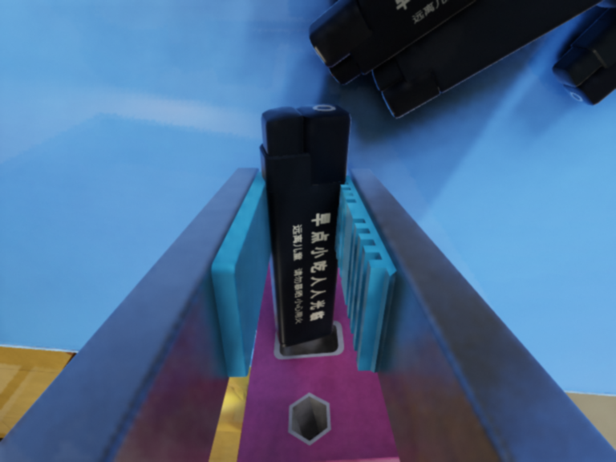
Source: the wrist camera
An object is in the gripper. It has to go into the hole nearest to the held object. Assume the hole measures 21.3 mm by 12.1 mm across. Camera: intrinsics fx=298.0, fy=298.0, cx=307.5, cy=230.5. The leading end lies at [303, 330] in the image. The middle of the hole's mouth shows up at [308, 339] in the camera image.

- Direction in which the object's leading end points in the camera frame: [-0.01, 0.81, 0.58]
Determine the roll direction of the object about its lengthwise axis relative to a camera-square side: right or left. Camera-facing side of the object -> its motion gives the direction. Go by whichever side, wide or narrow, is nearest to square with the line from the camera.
Right
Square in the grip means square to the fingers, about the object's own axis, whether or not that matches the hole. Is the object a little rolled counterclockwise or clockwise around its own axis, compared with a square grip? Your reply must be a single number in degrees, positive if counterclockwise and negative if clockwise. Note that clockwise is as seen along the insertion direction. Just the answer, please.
16
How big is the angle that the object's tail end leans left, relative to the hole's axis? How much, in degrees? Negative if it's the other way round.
-8
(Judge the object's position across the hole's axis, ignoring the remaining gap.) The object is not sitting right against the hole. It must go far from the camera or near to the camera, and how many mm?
Near to the camera, by 3.0 mm.
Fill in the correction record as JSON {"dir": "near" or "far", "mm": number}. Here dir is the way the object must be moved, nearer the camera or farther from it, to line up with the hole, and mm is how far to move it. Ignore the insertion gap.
{"dir": "near", "mm": 3.0}
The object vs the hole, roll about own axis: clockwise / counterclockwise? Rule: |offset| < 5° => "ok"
Counterclockwise
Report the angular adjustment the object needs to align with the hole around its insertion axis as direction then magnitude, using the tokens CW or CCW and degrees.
CW 16
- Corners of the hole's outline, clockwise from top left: [281, 327], [336, 322], [338, 351], [278, 356]
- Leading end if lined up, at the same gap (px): [308, 336]
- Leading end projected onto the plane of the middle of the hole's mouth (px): [304, 332]
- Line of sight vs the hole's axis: 34°
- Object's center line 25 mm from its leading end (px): [303, 282]
